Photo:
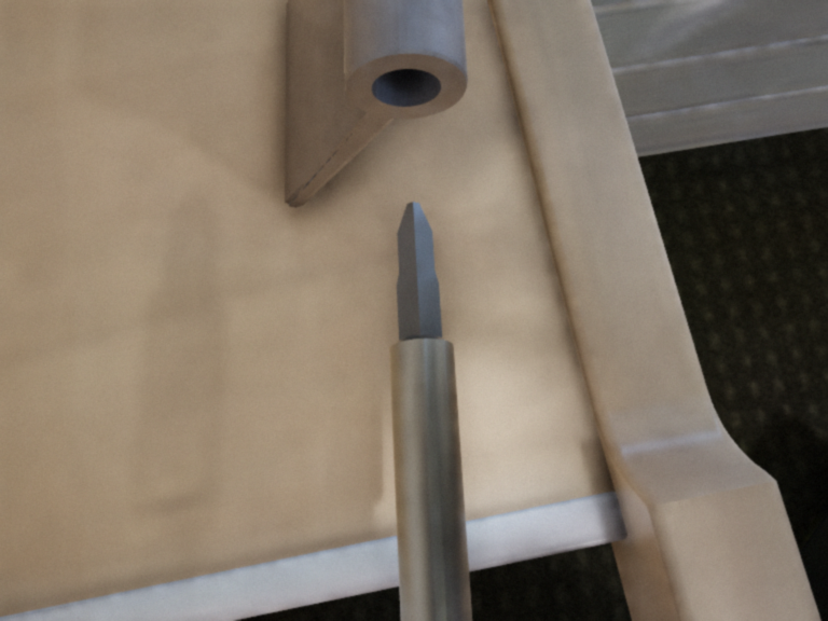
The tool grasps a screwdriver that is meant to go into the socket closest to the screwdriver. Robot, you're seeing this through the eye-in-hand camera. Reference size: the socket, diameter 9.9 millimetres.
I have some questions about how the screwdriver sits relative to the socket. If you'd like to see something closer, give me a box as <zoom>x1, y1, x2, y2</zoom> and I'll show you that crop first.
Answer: <zoom>280, 50, 680, 450</zoom>
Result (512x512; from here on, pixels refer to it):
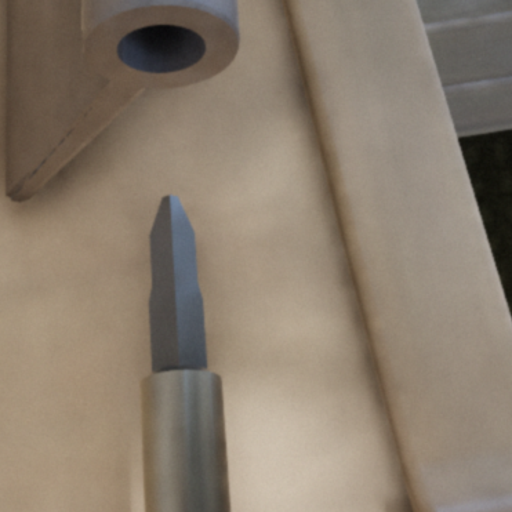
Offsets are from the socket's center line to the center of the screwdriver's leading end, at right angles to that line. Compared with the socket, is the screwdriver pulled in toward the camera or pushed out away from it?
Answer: Pushed out
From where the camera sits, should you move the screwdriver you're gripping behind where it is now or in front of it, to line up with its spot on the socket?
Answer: In front
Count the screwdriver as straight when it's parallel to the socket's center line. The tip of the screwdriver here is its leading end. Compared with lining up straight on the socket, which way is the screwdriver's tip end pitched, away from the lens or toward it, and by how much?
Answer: Away from the lens, 2°
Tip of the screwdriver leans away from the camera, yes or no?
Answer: Yes
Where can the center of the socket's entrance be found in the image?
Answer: (161, 49)
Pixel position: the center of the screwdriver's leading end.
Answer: (170, 198)
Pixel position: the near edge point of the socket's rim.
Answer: (160, 24)
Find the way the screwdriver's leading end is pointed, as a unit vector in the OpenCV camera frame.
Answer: [-0.05, -0.95, 0.32]
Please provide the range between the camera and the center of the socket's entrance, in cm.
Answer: 12.7 cm
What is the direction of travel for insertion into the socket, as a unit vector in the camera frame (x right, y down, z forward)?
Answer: [-0.04, -0.95, 0.30]
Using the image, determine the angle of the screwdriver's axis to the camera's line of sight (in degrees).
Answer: 64°
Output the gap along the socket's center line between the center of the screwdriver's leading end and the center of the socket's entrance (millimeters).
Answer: 14.4 mm
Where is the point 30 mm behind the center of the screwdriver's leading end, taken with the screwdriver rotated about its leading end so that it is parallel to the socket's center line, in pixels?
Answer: (180, 459)
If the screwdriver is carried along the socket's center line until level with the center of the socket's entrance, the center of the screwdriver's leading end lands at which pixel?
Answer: (165, 85)
